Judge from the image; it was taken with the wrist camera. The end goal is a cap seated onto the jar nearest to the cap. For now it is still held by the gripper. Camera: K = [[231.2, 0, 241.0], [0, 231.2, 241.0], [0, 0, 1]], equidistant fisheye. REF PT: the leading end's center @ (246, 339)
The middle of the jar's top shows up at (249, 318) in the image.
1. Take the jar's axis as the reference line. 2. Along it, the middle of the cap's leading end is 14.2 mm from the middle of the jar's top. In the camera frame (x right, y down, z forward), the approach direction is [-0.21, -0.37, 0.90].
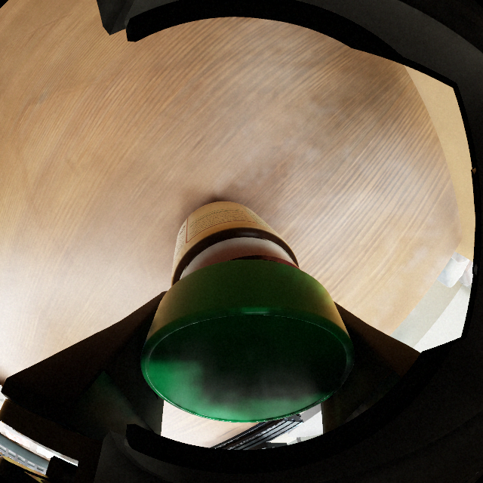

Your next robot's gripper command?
Swing the cap's back end 11.8 degrees to the right, pivoting on its leading end. Move the cap 3.6 mm to the right and 3.5 mm away from the viewer. Then guide it straight on.
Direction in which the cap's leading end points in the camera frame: [-0.01, -0.41, 0.91]
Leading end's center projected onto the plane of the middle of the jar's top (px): (238, 315)
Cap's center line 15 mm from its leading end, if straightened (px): (257, 370)
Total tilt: 11.9 degrees
